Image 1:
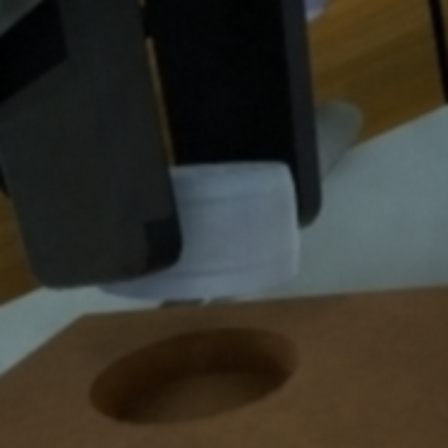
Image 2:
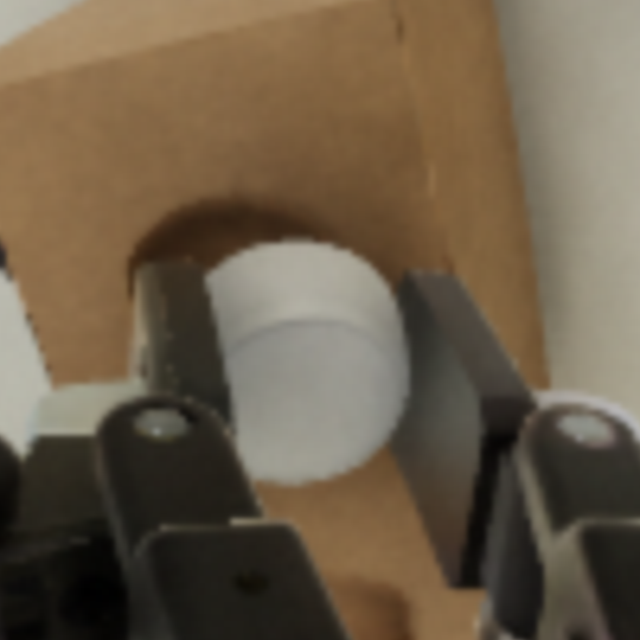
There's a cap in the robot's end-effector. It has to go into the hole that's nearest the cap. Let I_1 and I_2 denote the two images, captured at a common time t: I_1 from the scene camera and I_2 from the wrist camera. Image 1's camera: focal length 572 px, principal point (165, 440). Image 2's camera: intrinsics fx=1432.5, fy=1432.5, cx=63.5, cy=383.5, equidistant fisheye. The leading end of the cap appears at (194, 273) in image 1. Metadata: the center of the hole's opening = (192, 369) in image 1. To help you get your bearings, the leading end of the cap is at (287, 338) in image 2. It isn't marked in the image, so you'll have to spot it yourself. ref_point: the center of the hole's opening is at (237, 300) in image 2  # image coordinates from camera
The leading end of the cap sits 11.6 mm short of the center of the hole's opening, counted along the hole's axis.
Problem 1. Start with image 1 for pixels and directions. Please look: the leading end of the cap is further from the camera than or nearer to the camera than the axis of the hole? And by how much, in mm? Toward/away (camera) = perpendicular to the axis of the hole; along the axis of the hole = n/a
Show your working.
Image 1: leading end at (194, 273), hole at (192, 369)
Image 2: leading end at (287, 338), hole at (237, 300)
Let g be the gap along the axis, d the offset away from image 1's camera, and s the offset to the right in image 1
s ≈ 3.0 mm
In image 1 it looks 12.8 mm out along the axis: 0.92 g + 0.39 d - 0.01 s = 12.8
In image 2 it looks 6.2 mm across the axis (right is positive): 0.78 d + 0.63 s = 6.2
Solving: g = 11.6 mm, d = 5.5 mm
Final answer: 5.5 mm further

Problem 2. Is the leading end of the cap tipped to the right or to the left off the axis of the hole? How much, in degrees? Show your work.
Leading end at (194, 273)
10 mm back along its center line: (191, 196)
If it were straight, that would be at (180, 198)
The difference has a component of 11.0 px to the right
At about 7.67 px/mm, that's 11.0 / 7.67 = 1.4 mm
Its rear end leans asin(1.4 / 10) = 8° that way, so its leading end points to the left
Final answer: 8° left

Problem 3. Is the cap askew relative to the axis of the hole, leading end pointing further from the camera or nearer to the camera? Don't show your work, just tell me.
nearer
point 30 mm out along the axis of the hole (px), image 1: (143, 134)
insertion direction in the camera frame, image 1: [0.21, 0.85, 0.49]
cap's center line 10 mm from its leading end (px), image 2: (298, 387)
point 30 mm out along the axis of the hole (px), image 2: (235, 428)
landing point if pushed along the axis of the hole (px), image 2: (284, 293)
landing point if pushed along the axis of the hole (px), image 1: (209, 350)

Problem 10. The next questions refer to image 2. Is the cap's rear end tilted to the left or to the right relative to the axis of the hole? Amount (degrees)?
6° right

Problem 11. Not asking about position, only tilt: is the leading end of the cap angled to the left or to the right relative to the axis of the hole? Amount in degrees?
6° left

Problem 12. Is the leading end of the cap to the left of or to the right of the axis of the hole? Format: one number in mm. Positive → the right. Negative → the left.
6.2

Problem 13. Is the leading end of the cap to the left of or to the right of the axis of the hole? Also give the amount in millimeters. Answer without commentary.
6.2 mm right

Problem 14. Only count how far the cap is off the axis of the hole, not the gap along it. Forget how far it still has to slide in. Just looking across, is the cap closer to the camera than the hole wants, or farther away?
closer

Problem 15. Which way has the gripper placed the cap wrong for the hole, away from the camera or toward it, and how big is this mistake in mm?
Toward the camera, 0.9 mm.
